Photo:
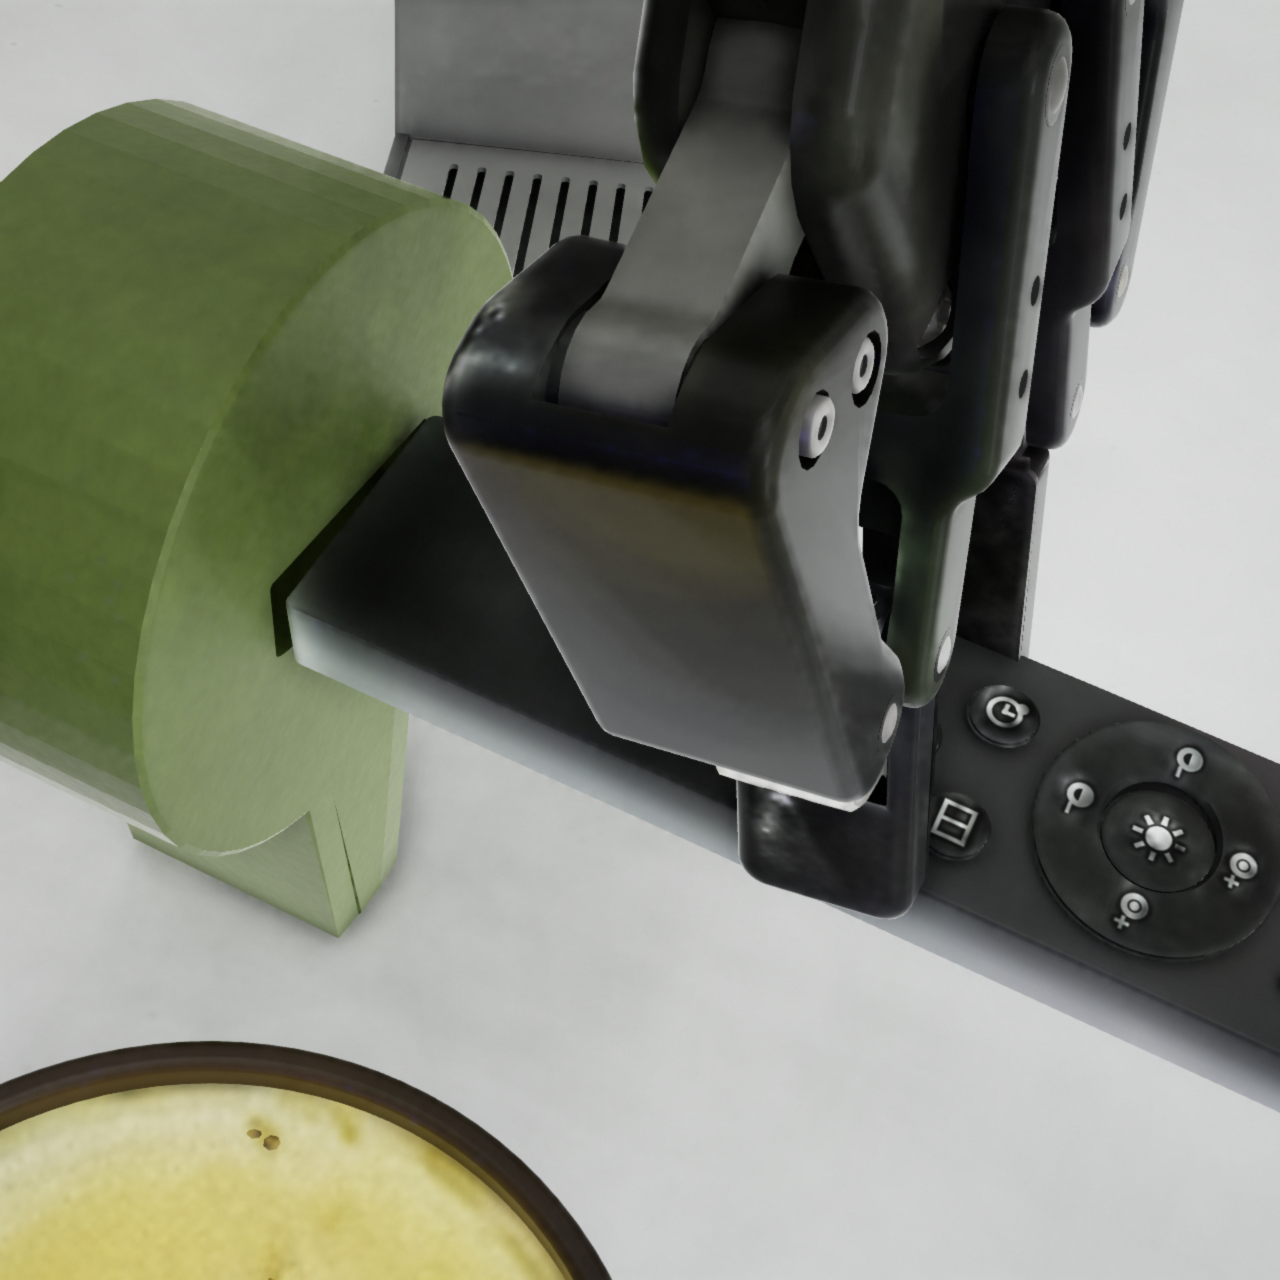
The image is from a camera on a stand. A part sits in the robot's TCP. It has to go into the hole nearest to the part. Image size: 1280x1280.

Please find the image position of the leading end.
(362, 536)

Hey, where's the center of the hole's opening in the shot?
(353, 538)

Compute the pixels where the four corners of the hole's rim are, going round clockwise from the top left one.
(426, 416), (427, 496), (277, 666), (269, 586)

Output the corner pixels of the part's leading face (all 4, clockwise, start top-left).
(430, 410), (433, 478), (291, 668), (280, 603)

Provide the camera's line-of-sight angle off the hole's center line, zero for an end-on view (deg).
66°

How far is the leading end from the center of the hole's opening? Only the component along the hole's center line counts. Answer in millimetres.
1.8 mm

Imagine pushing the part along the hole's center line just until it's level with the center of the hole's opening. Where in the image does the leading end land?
(351, 532)

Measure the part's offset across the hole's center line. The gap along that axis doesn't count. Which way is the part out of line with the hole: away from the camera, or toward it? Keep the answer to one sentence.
It is out of line toward the camera.

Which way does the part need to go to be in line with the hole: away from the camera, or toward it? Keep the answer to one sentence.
It needs to go away from the camera.

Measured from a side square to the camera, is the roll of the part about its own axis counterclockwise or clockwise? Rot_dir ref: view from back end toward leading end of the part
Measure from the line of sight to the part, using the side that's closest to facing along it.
clockwise

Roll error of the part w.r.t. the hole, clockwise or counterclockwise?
counterclockwise

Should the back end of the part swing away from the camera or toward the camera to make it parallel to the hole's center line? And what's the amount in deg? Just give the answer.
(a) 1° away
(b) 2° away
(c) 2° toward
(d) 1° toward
c

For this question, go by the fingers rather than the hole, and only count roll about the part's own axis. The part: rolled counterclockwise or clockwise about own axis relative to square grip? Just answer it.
counterclockwise
